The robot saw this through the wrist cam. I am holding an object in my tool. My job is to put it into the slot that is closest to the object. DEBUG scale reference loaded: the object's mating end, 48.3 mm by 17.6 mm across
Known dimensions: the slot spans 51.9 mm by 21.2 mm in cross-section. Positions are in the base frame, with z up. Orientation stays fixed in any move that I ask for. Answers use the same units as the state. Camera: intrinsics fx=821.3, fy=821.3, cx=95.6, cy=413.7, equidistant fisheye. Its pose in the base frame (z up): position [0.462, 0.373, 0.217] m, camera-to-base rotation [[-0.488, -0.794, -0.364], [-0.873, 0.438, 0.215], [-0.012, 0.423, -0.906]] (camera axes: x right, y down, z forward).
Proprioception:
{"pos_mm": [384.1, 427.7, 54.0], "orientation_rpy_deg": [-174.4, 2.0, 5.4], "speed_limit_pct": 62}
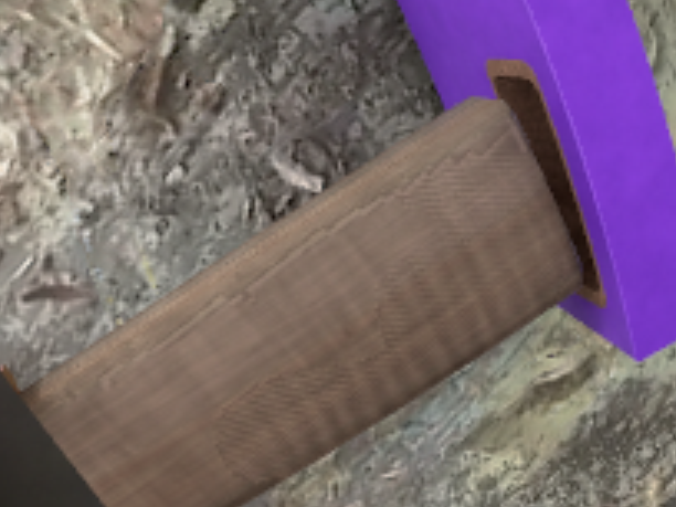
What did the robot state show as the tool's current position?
[384.1, 427.7, 54.0]

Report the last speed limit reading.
62%

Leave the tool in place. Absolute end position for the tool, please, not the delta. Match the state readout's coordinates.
[384.1, 427.7, 54.0]
